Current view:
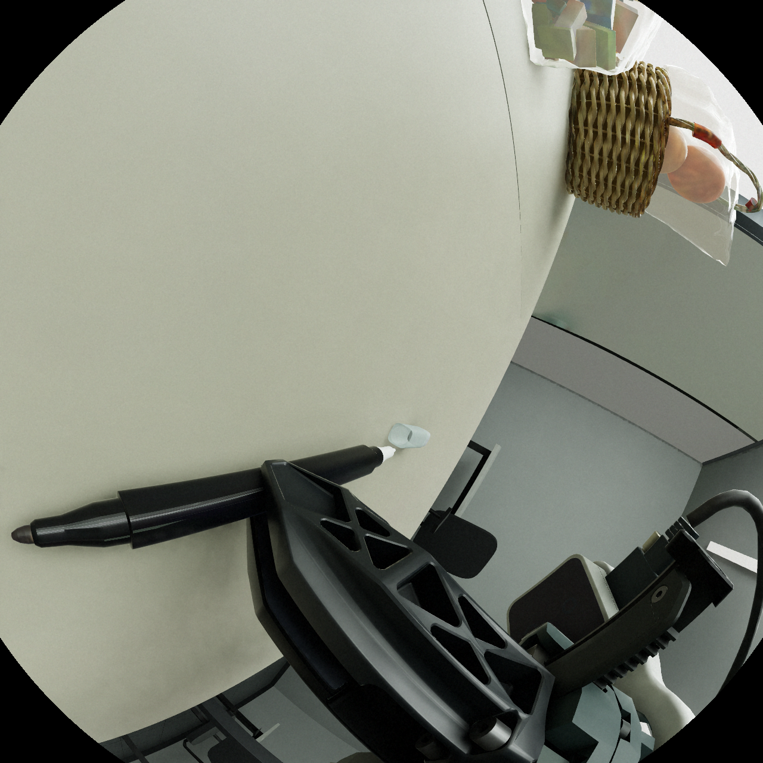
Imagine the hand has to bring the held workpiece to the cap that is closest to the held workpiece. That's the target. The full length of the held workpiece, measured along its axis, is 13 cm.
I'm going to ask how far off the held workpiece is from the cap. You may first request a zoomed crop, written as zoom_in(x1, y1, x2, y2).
zoom_in(340, 400, 440, 500)
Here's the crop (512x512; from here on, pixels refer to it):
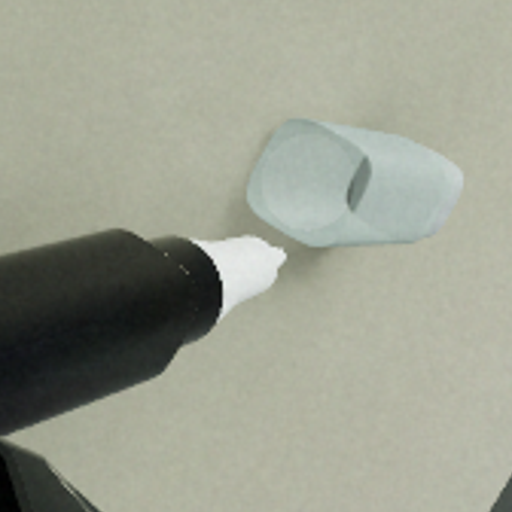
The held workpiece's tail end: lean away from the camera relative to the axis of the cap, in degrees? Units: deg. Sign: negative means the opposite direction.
+5.1
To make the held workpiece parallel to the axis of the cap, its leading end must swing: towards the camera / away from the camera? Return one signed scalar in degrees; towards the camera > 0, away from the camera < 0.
-5.1
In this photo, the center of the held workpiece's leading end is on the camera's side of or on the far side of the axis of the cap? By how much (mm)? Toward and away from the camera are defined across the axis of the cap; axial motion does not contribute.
Camera's side, 2 mm
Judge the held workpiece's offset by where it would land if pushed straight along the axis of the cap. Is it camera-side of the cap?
Yes.
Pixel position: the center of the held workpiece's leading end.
(281, 254)
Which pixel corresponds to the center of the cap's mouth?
(307, 182)
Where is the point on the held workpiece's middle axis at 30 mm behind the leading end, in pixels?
(79, 320)
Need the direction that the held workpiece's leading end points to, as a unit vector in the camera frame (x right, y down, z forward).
[0.49, 0.04, 0.87]
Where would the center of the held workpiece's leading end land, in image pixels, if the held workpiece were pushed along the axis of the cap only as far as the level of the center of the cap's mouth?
(323, 253)
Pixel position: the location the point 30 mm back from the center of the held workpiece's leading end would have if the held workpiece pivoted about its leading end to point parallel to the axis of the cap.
(112, 259)
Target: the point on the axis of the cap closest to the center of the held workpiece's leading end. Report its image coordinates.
(264, 178)
